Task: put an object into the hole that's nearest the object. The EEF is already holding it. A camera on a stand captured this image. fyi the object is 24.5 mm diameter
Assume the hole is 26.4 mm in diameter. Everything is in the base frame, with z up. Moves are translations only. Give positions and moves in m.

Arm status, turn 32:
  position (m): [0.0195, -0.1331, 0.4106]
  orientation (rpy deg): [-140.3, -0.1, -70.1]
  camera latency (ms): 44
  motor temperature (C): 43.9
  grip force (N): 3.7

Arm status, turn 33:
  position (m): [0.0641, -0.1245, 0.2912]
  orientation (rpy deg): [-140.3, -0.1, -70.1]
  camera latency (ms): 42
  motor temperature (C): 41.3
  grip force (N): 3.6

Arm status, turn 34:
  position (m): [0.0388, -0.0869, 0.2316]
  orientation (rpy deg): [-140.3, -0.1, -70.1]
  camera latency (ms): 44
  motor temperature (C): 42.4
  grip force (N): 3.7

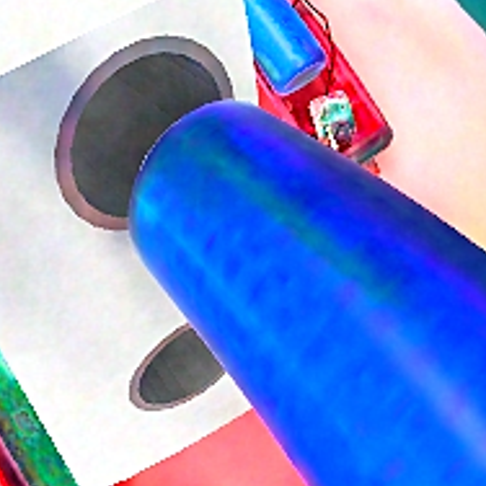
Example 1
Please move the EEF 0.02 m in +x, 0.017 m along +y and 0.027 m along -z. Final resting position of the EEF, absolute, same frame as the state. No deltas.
[0.0588, -0.0699, 0.2046]

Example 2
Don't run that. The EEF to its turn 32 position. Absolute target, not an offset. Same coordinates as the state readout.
[0.0195, -0.1331, 0.4106]
